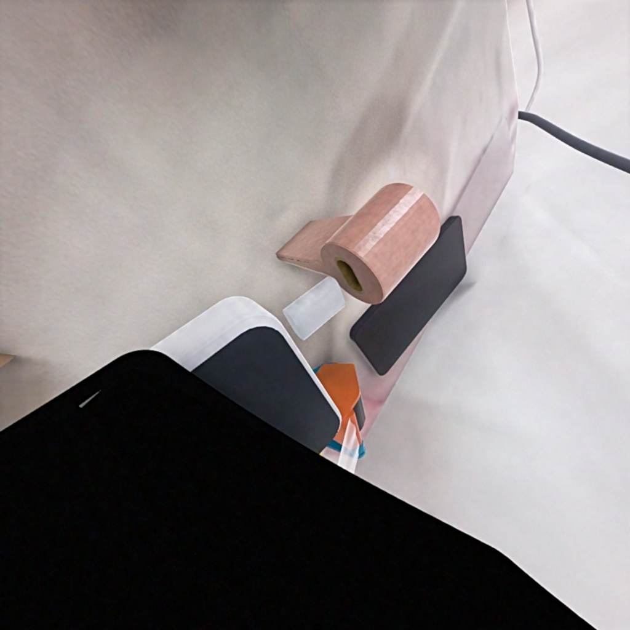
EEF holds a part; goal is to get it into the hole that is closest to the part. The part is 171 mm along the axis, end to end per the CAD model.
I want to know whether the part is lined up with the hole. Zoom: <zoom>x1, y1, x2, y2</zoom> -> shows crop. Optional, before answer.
<zoom>210, 240, 400, 430</zoom>
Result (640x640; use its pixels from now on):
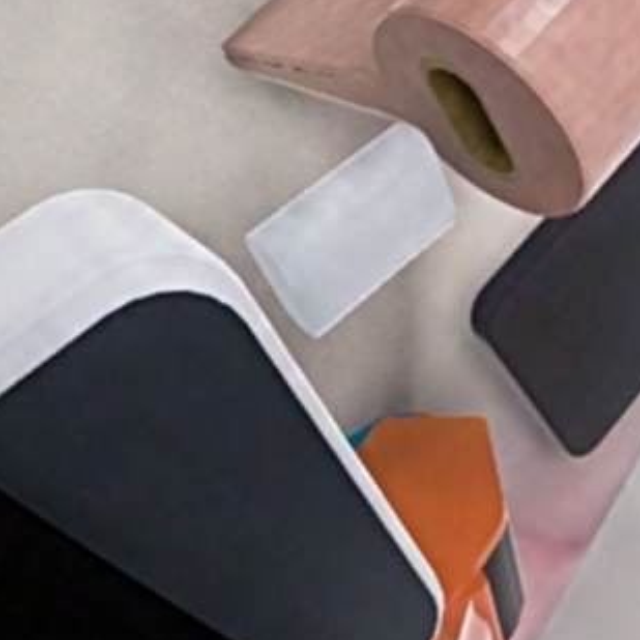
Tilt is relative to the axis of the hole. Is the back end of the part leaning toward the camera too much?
Yes
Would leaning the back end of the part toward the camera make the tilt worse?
Yes
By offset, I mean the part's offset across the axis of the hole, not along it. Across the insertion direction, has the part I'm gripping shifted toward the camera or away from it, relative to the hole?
It has shifted away from the camera.
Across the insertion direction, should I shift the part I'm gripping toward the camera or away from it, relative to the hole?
I should shift it toward the camera.
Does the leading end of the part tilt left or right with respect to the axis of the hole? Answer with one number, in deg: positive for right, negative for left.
6.9
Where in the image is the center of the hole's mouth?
(471, 123)
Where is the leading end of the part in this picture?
(426, 173)
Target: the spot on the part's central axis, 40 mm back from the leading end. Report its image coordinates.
(141, 405)
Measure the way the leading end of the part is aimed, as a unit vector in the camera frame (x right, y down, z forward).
[0.74, -0.61, 0.30]
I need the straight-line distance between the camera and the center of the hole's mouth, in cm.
7.7 cm
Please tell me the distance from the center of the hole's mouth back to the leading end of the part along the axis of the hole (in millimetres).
4.9 mm
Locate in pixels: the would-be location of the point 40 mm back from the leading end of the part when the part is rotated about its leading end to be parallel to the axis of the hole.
(178, 436)
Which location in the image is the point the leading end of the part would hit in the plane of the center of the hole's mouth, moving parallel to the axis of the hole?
(454, 144)
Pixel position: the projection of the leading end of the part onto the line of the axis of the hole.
(440, 154)
